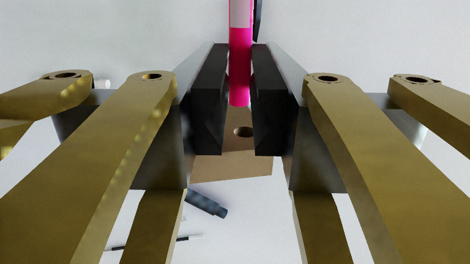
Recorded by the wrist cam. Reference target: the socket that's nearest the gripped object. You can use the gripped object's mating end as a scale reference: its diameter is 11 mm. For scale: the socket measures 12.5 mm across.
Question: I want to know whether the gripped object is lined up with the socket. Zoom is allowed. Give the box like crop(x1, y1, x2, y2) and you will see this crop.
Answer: crop(160, 10, 310, 160)
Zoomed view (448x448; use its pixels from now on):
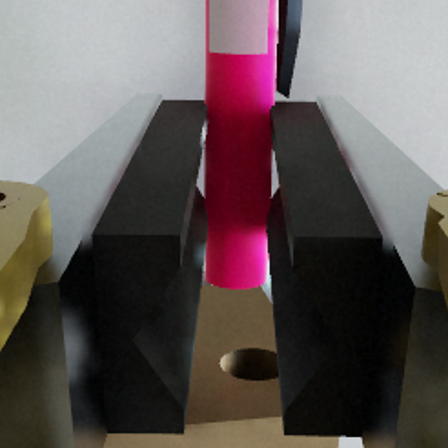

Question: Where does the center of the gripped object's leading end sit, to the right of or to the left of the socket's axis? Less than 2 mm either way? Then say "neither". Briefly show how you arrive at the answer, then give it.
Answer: Leading end at (236, 277), socket at (254, 363)
Gap along the axis ≈ 15.6 mm
Pushed straight in, it lands at (233, 357)
Its miss has a component of 21.5 px to the left
Scale that way ≈ 5.48 px/mm
Offset = 21.5 / 5.48 = 3.9 mm
So: Left

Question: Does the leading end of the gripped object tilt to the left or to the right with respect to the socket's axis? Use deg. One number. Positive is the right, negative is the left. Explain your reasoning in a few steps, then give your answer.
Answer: Leading end at (236, 277)
30 mm back along its center line: (239, 98)
If it were straight, that would be at (242, 98)
The difference has a component of 2.7 px to the left
At about 6.38 px/mm, that's 2.7 / 6.38 = 0.4 mm
Its back end leans asin(0.4 / 30) = 1° that way, so its leading end points to the right
So: 1

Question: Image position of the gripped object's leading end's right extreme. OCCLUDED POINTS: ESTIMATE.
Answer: (267, 278)

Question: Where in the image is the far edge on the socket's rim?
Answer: (254, 348)

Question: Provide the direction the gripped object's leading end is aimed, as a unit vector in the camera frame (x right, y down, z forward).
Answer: [-0.01, 0.89, 0.46]
